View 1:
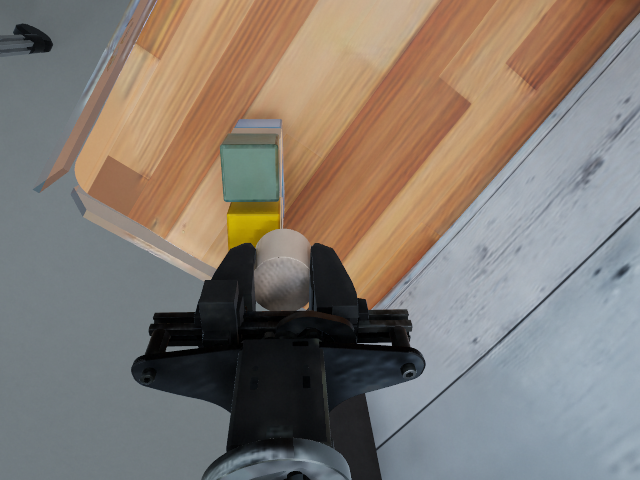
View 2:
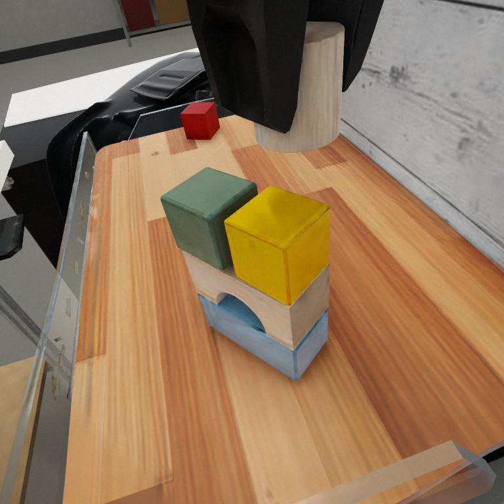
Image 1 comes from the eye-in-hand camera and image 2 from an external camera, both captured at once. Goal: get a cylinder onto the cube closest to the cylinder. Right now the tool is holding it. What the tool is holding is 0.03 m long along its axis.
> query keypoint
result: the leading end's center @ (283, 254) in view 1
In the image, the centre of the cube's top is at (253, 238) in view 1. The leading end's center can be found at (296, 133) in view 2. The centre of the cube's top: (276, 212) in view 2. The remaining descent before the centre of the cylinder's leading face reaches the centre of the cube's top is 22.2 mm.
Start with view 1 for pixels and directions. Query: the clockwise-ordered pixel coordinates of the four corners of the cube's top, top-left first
(225, 214), (279, 214), (280, 261), (228, 261)
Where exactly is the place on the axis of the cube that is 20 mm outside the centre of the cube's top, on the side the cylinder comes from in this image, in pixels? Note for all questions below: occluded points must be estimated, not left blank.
(250, 255)
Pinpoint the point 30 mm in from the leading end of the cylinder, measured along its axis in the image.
(282, 286)
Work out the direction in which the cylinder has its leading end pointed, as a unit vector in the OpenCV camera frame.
[-0.06, -0.43, 0.90]
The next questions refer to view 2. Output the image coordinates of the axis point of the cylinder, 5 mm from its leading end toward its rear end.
(296, 118)
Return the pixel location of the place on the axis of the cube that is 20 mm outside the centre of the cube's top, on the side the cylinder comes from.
(271, 161)
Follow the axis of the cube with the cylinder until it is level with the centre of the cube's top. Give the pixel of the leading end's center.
(299, 188)
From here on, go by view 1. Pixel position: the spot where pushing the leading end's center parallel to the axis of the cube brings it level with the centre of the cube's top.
(284, 236)
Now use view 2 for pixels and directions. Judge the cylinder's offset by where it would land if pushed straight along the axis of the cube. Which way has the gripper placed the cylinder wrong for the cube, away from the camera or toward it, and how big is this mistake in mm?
Away from the camera, 14 mm.
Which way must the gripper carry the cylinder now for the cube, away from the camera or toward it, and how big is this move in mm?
Toward the camera, 14 mm.
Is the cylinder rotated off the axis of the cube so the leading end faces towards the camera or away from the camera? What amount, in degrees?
towards, 0.1 degrees
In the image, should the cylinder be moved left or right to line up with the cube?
Left
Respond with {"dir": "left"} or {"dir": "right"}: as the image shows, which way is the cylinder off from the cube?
{"dir": "right"}
